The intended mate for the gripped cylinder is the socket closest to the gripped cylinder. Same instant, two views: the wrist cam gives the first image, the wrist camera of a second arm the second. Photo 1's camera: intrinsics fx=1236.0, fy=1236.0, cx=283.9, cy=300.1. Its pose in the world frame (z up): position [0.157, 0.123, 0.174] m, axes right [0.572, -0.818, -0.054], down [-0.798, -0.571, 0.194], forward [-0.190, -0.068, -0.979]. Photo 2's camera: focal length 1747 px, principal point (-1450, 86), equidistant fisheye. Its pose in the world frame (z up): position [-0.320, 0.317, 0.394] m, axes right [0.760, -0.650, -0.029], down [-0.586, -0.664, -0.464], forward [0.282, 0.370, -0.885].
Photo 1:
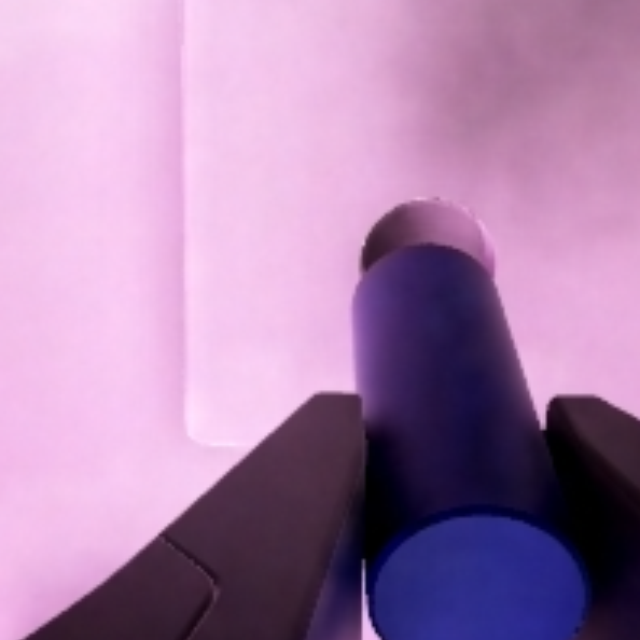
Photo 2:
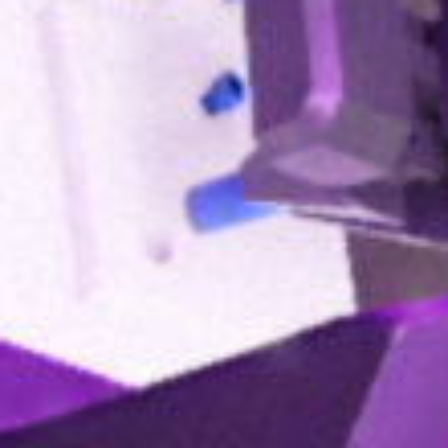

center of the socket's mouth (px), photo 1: (427, 265)
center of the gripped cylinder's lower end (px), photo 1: (425, 310)
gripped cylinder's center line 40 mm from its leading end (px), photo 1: (459, 530)
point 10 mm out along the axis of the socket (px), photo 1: (433, 279)
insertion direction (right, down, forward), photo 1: [0.05, -0.19, 0.98]
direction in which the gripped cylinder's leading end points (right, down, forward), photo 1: [0.04, -0.42, 0.91]
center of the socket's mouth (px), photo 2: (156, 238)
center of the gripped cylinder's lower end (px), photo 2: (198, 210)
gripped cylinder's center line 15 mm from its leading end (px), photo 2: (230, 200)
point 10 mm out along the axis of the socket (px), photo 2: (175, 224)
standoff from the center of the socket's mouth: 22.5 mm
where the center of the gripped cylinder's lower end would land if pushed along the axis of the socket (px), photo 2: (153, 240)
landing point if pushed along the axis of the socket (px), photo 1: (414, 274)
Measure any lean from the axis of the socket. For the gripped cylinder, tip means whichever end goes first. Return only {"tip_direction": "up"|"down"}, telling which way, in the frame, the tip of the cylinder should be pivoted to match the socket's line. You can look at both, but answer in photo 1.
{"tip_direction": "down"}
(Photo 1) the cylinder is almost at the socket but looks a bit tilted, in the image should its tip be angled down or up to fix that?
its tip should be angled down.
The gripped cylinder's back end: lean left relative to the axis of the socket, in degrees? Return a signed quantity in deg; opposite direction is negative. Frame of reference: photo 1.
-1.0
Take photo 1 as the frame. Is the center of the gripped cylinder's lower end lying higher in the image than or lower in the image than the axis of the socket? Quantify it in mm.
lower, 1.1 mm
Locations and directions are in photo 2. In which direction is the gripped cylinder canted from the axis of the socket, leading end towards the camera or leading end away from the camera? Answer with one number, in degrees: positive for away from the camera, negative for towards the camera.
6.2
